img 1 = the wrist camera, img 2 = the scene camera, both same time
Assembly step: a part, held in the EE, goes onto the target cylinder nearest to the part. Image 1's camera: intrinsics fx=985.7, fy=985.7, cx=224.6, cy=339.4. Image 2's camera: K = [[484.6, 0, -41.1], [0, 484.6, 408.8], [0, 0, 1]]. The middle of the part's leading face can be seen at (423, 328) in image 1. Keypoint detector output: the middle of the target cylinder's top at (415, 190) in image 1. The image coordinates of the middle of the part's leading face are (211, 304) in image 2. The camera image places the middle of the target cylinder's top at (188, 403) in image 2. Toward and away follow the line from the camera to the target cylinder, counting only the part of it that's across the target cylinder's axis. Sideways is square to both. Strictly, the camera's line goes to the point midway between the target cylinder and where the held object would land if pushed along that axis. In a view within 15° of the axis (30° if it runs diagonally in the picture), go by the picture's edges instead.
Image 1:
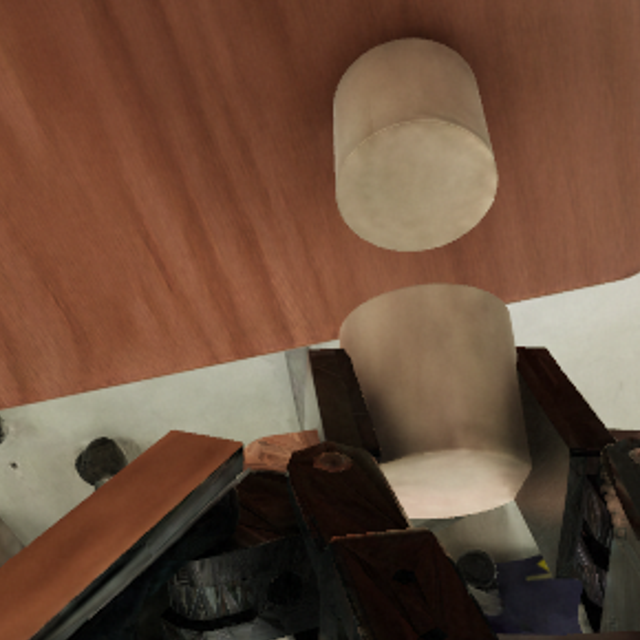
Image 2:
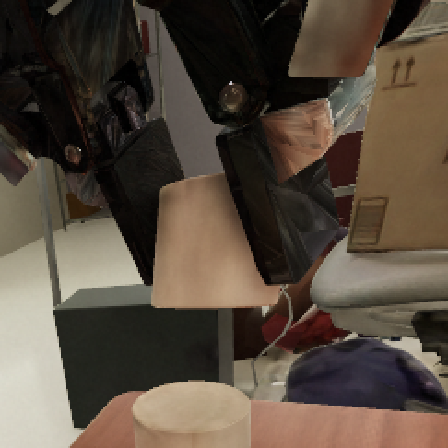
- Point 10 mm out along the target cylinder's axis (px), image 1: (421, 223)
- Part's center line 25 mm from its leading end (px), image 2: (220, 201)
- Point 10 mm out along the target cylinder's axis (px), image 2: (186, 370)
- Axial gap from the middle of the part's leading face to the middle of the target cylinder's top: 23.3 mm
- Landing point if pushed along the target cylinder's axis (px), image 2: (214, 385)
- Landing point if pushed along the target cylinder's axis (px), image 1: (411, 244)
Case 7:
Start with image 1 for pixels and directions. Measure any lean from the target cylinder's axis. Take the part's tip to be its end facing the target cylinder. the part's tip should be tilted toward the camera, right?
no
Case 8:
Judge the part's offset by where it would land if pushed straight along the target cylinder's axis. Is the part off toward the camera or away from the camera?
away from the camera
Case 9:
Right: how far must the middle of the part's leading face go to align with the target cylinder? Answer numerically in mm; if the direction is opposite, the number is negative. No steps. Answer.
2.1
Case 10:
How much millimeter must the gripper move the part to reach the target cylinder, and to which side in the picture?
2.1 mm to the right
